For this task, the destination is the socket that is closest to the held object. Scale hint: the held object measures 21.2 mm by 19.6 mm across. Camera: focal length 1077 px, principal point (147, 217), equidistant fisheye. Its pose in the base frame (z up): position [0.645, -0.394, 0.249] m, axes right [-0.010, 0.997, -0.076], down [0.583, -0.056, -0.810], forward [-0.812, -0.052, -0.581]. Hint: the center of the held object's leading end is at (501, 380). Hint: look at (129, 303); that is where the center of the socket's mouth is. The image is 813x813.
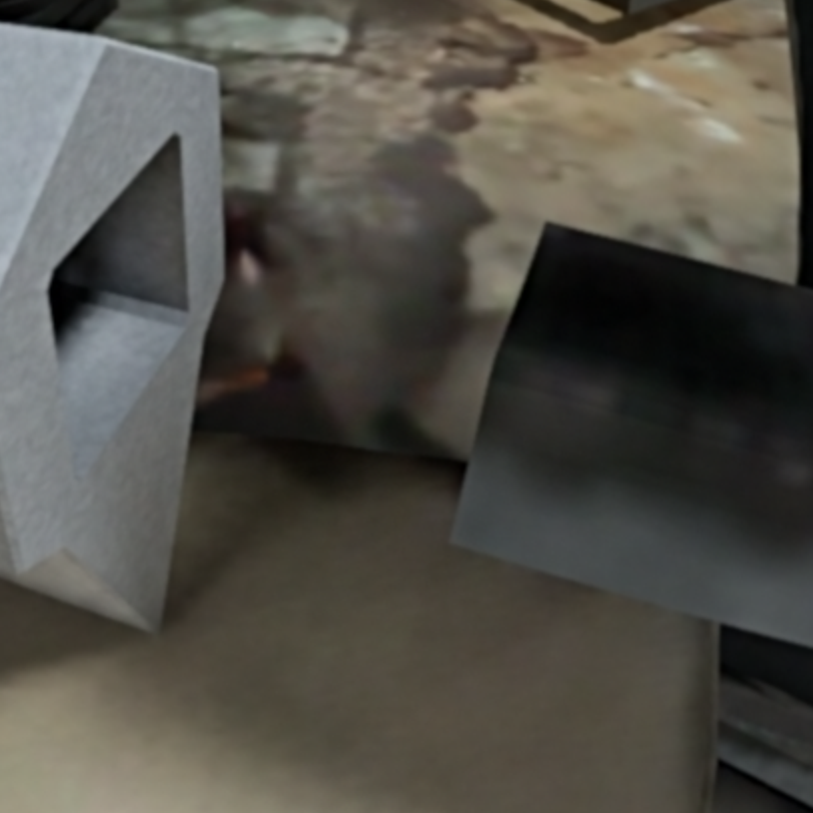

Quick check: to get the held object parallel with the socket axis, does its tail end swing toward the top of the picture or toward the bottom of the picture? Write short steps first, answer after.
Leading end at (501, 380)
20 mm back along its center line: (733, 444)
If it were straight, that would be at (735, 431)
The difference has a component of 12.7 px toward the bottom of the picture
At about 12.62 px/mm, that's 12.7 / 12.62 = 1.0 mm
Its tail end leans asin(1.0 / 20) = 3° that way, so its leading end points toward the top of the picture
Answer: up
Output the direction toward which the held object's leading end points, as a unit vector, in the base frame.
[-0.46, -0.89, 0.02]
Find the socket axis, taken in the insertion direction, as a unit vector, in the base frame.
[-0.42, -0.91, 0.00]
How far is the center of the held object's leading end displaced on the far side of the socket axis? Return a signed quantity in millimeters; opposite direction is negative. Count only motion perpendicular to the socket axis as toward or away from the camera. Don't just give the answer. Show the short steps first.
Leading end at (501, 380), socket at (129, 303)
Gap along the axis ≈ 30.5 mm
Pushed straight in, it lands at (160, 300)
Its miss has a component of 29.9 px to the far side
Scale that way ≈ 4.35 px/mm
Offset = 29.9 / 4.35 = 6.9 mm
Answer: +6.9
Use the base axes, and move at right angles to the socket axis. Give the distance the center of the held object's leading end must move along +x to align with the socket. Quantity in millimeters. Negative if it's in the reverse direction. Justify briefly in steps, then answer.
Move toward the bottom of the picture ≈ 0.9 mm, along [0.63, -0.29, -0.72]
Move to the far side ≈ -6.9 mm, along [-0.66, 0.30, -0.69]
x: 0.9 × 0.63 + -6.9 × -0.66 = 5.1 mm
Answer: +5.1
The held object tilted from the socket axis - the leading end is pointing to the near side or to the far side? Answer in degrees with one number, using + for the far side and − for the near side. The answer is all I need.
+1
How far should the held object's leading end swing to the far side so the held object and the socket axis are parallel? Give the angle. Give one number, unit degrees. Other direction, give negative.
-1
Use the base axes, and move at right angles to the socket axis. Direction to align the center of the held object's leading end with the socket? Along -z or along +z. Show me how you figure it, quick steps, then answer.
Move toward the bottom of the picture ≈ 0.9 mm, along [0.63, -0.29, -0.72]
Move to the far side ≈ -6.9 mm, along [-0.66, 0.30, -0.69]
z: 0.9 × -0.72 + -6.9 × -0.69 = 4.1 mm
Answer: +z
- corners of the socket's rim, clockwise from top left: (180, 124), (189, 321), (76, 487), (44, 278)
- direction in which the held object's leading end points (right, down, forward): [-0.88, -0.24, 0.41]
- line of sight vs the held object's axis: 86°
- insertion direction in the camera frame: [-0.90, -0.19, 0.39]
